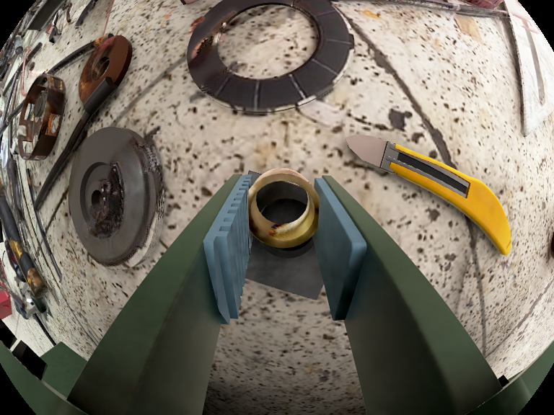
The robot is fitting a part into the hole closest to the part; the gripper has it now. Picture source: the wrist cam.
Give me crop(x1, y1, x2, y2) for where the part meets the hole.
crop(180, 100, 400, 320)
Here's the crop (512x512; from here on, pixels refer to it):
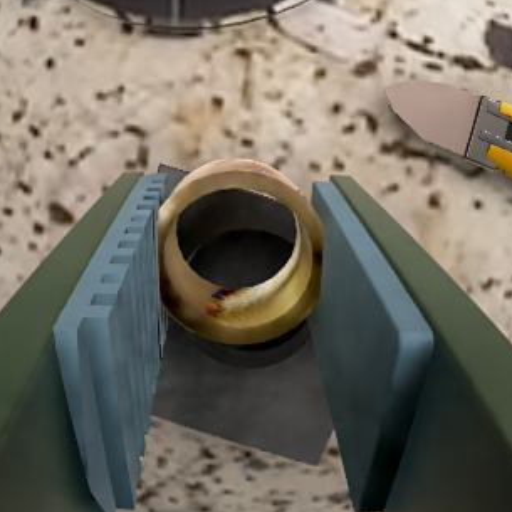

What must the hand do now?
Swing the part's tail end 5 degrees left and 8 degrees up in the image, pivoting on its leading end. Move the part 1.7 mm right and 13.5 mm down in the image. Then slide it straight in.

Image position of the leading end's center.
[236, 232]

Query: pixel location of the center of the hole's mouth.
[247, 301]

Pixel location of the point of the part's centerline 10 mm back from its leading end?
[237, 247]

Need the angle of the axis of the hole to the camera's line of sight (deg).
13

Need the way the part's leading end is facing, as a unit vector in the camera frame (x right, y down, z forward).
[0.01, -0.26, 0.97]

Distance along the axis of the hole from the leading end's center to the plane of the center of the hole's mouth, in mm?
Unclear when looking along the axis: roughly 1 to 12 mm. A look from the side would settle it.

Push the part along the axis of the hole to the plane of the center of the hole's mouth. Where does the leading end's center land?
[238, 229]

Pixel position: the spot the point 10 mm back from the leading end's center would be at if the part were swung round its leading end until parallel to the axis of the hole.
[231, 238]

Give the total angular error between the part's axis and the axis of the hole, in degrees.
9
